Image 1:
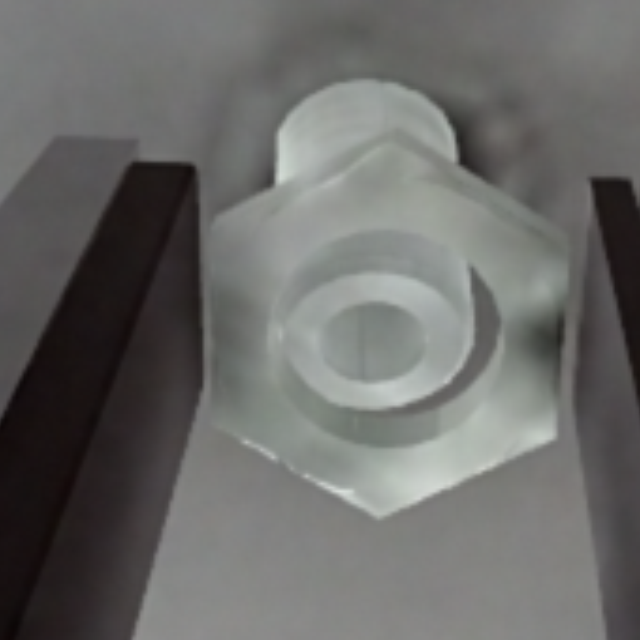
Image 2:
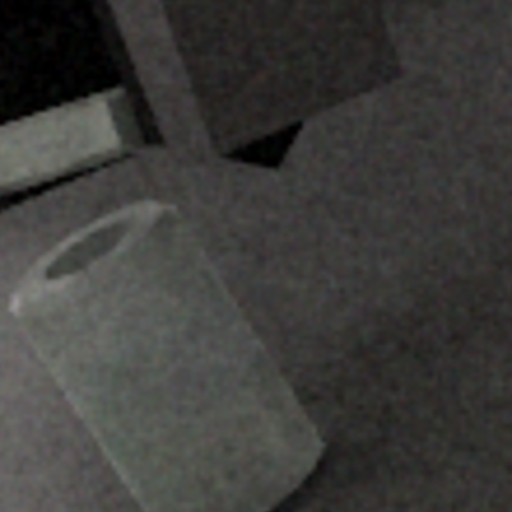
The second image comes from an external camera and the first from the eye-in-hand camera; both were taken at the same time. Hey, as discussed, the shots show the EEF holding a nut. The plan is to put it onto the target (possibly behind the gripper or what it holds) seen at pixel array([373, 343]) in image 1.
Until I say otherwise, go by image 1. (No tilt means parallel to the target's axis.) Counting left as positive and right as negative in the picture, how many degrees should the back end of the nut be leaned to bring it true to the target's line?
-4°
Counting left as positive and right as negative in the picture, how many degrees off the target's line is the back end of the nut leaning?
4°
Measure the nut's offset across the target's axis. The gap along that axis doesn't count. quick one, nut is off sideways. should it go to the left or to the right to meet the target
to the left
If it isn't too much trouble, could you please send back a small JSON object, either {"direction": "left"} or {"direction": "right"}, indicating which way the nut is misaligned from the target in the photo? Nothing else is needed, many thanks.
{"direction": "right"}
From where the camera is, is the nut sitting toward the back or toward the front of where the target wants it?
front
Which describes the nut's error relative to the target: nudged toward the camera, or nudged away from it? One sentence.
It's nudged toward the camera.
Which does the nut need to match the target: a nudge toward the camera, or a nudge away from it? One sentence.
It needs a nudge away from the camera.
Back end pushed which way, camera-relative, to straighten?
Away from the camera.
